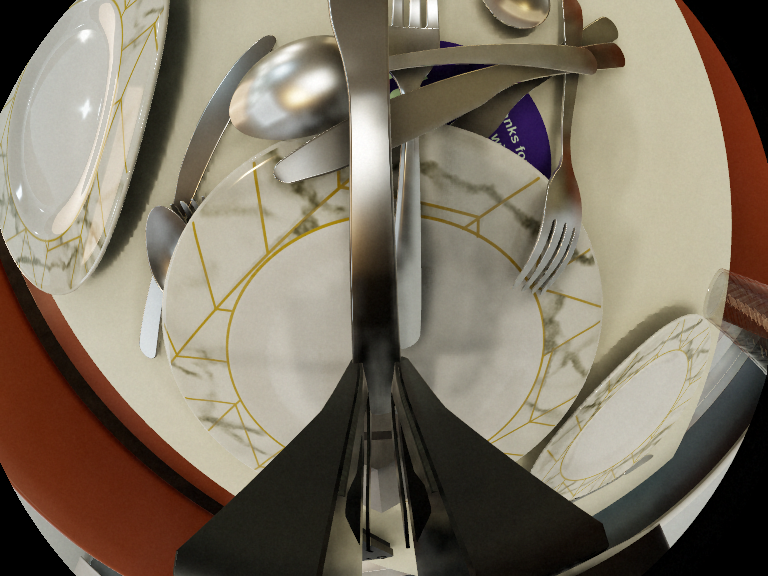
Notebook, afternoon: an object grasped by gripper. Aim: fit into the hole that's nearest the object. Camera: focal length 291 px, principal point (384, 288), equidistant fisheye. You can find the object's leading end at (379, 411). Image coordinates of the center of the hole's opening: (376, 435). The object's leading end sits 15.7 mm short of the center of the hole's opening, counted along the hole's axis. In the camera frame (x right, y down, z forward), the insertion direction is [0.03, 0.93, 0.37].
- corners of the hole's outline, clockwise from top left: (354, 432), (397, 430), (398, 438), (353, 440)
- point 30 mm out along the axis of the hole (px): (371, 382)
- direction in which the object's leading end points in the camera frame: [0.03, 0.91, 0.42]
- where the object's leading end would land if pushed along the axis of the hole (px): (380, 436)
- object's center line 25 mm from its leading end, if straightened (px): (376, 359)
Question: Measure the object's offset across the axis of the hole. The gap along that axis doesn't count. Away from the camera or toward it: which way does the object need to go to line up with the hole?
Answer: away
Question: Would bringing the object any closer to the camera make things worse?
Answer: Yes
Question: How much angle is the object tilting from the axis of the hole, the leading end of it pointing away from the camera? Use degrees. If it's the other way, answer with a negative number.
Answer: +2.6
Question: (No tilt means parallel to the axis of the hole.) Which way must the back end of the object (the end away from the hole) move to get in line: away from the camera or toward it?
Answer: Away from the camera
